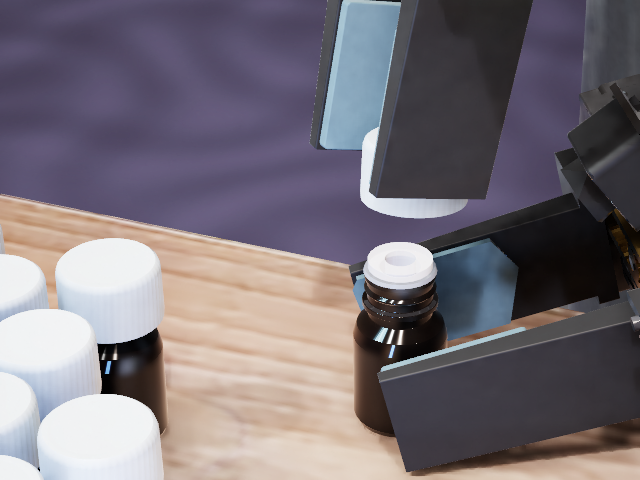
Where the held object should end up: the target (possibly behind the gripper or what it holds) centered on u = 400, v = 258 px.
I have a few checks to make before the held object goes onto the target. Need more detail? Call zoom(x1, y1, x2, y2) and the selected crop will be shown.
zoom(340, 150, 520, 330)
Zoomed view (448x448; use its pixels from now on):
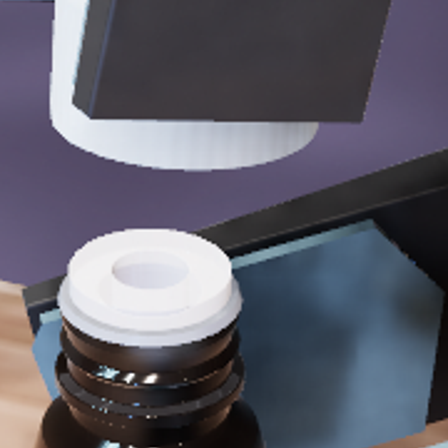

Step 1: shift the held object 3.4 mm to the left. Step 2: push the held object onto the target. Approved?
No. Swing the held object's back end 7° nearer to the camera, pivoting on its lower end. Then make that move, and guide it straight on.

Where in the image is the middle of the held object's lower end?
[184, 119]

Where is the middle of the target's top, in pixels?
[150, 269]

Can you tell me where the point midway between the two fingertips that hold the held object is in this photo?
[139, 43]

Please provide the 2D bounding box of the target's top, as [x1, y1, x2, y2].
[67, 227, 232, 311]

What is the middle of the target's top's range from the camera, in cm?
45.6 cm

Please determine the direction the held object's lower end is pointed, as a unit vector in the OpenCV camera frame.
[-0.02, 0.92, 0.39]

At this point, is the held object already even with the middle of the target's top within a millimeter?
No

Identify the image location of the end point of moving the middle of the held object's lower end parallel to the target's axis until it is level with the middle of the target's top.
[183, 270]

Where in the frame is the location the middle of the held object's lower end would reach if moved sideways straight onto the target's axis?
[150, 118]
